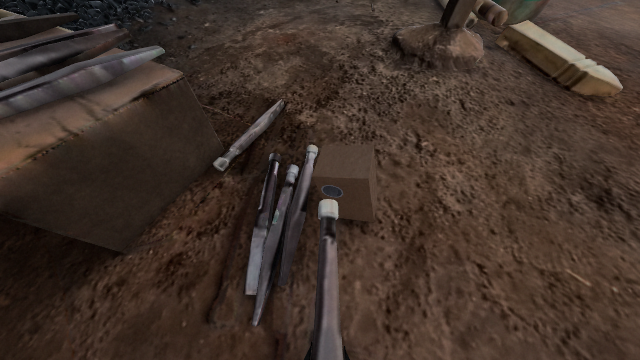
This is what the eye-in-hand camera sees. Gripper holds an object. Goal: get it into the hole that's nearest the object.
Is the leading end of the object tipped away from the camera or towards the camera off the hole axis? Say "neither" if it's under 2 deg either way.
away
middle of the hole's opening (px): (332, 191)
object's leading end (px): (328, 203)
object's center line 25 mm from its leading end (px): (328, 225)
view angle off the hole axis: 59 deg
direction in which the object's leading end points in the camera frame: [0.04, -0.76, 0.65]
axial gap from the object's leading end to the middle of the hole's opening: 22.4 mm
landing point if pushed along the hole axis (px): (333, 185)
